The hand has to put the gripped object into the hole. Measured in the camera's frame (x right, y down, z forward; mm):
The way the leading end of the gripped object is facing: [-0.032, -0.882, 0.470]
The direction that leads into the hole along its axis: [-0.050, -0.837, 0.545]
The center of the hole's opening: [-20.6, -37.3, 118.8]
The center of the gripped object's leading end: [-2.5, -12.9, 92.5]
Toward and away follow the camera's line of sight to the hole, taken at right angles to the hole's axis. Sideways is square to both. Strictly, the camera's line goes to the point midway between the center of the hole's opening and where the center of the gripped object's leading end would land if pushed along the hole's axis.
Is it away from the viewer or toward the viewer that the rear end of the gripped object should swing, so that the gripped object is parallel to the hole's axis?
Toward
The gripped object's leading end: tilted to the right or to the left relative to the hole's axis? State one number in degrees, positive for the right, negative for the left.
0
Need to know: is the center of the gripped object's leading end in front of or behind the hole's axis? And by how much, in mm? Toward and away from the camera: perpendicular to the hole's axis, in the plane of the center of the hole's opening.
In front, 10 mm
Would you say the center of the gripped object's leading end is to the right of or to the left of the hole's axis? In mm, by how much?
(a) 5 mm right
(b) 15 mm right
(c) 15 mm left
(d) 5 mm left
b
